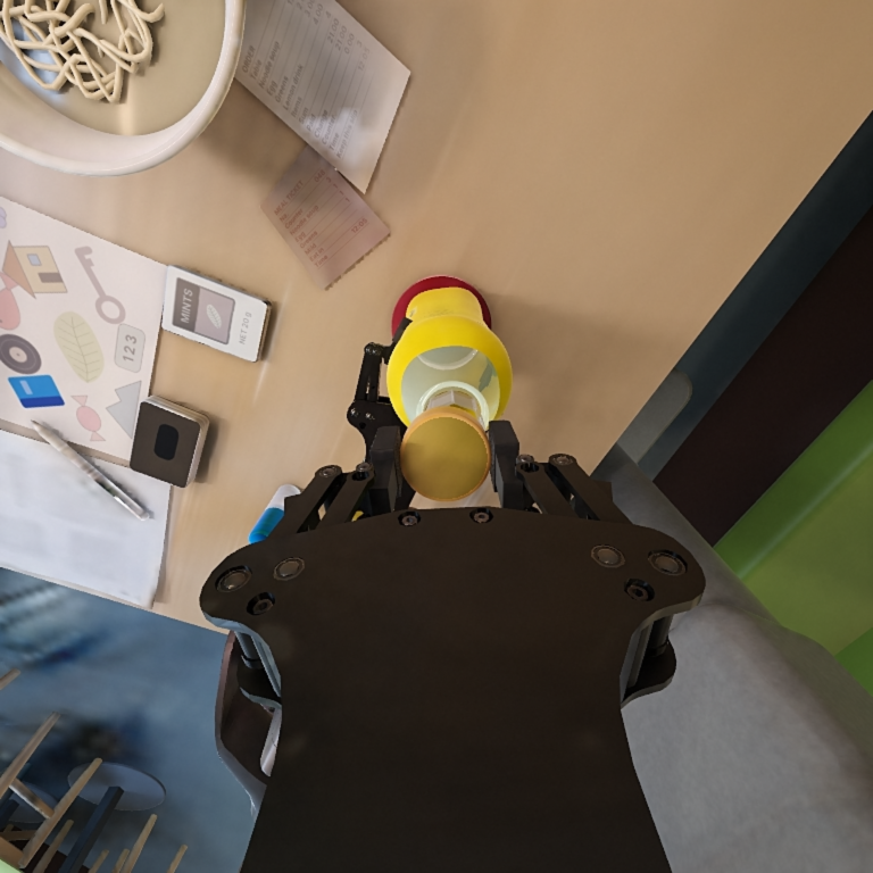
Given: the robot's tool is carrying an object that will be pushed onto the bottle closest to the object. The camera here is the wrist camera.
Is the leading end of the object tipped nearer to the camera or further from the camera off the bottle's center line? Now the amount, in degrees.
16 degrees further
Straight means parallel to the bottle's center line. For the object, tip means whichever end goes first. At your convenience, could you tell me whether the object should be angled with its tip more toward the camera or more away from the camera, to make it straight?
Toward
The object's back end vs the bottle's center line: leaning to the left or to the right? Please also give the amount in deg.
0 degrees
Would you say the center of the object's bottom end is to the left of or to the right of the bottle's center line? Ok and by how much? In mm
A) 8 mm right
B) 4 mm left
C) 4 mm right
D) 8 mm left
B
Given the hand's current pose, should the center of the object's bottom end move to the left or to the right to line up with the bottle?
Right
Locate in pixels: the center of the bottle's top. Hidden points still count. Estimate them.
(453, 430)
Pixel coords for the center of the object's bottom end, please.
(445, 448)
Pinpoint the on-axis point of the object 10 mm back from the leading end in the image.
(445, 454)
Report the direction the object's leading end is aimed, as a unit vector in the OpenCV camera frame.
[0.03, -0.17, 0.98]
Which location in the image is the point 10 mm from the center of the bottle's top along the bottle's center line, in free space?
(454, 441)
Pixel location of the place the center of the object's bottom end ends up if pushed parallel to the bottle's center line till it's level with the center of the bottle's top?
(444, 429)
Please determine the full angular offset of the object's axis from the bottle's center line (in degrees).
16
